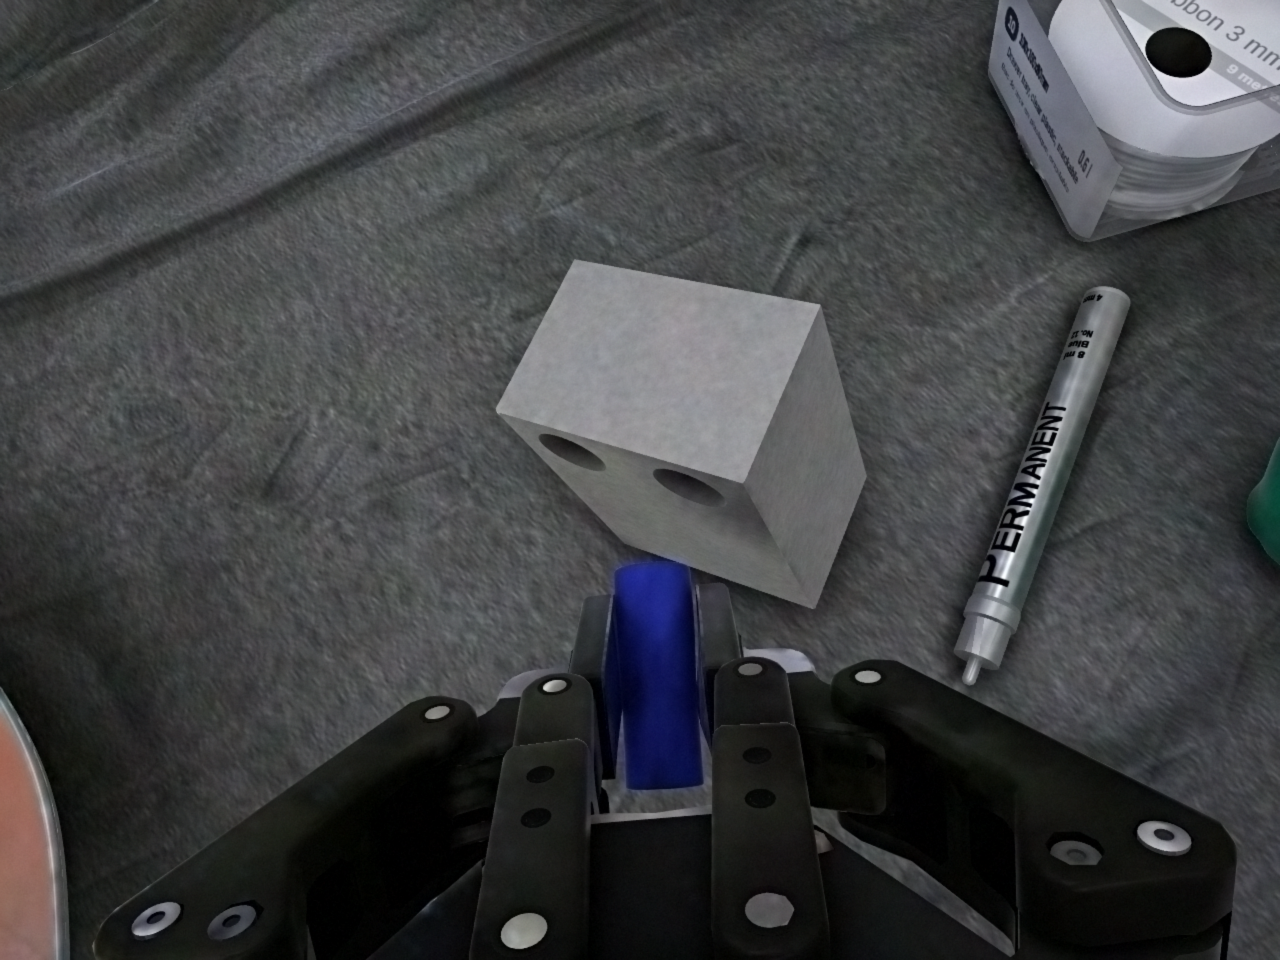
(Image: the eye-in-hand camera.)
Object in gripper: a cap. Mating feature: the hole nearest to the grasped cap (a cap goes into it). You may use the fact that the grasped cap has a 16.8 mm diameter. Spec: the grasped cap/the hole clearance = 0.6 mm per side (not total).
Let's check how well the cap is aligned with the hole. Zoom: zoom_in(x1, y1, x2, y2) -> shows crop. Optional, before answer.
zoom_in(330, 370, 850, 890)
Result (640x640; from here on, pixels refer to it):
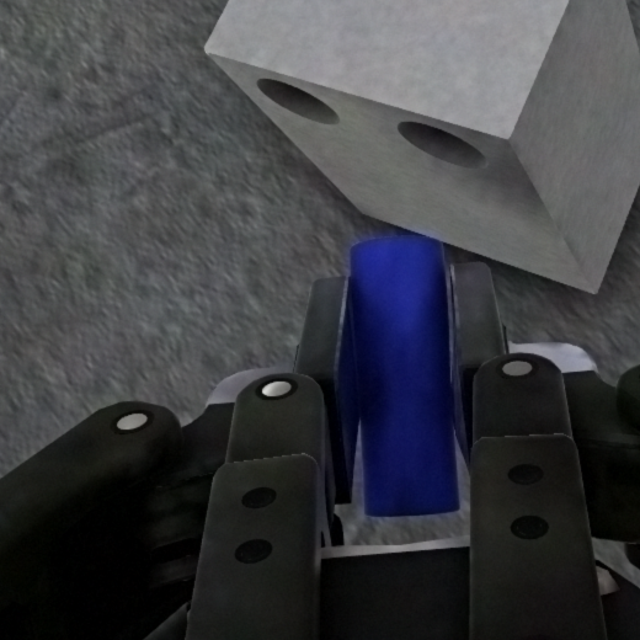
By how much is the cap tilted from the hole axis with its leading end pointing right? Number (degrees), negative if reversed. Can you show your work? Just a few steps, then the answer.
Leading end at (395, 243)
30 mm back along its center line: (406, 418)
If it were straight, that would be at (324, 402)
The difference has a component of 81.2 px right
At about 5.91 px/mm, that's 81.2 / 5.91 = 13.7 mm
Its tail end leans asin(13.7 / 30) = 27° that way, so its leading end points left
Answer: -27
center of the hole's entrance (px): (442, 145)
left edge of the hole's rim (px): (397, 125)
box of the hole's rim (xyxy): [397, 121, 488, 169]
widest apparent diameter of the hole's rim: 99 px
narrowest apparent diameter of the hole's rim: 27 px
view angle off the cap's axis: 80°
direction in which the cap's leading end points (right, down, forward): [-0.06, -0.96, 0.27]
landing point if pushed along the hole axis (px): (440, 144)
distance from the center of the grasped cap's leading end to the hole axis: 0.4 mm
